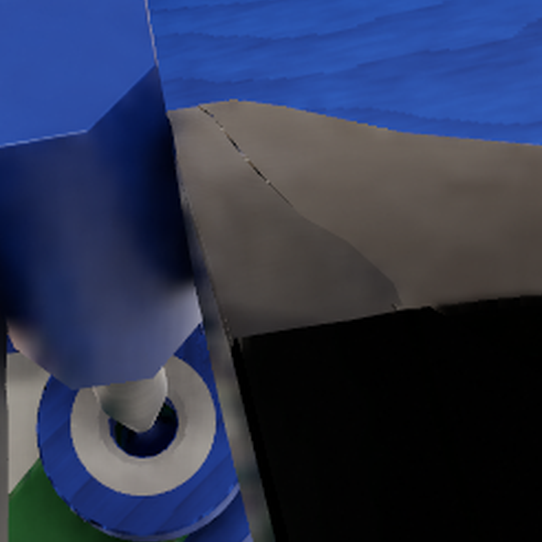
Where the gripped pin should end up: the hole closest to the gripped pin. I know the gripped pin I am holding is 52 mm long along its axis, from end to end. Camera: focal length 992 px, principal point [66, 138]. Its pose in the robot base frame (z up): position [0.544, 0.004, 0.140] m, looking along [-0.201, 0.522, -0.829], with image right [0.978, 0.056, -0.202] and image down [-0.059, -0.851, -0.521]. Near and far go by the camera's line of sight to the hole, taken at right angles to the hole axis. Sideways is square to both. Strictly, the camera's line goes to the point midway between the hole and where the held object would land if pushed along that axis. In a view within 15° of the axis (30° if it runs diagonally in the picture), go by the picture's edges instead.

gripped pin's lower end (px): [141, 421]
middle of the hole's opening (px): [142, 419]
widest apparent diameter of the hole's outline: 79 px
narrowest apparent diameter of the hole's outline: 77 px
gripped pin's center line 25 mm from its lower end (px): [100, 287]
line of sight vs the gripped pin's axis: 27°
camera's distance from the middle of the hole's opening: 11.3 cm
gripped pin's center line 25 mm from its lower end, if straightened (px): [99, 334]
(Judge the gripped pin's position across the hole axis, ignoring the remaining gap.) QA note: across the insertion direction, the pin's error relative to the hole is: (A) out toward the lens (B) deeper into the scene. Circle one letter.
A
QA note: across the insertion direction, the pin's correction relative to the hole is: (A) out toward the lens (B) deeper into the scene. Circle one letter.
B
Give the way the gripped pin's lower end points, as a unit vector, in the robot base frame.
[0.01, -0.18, -0.98]
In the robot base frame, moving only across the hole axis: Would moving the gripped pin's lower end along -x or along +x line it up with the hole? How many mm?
0.9 mm -x
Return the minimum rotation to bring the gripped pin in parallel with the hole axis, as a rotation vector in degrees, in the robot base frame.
[10, 0, 0]
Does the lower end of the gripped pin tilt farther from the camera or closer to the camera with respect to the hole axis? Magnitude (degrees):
9° closer
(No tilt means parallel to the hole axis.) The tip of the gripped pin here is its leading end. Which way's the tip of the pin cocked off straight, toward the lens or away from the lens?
Toward
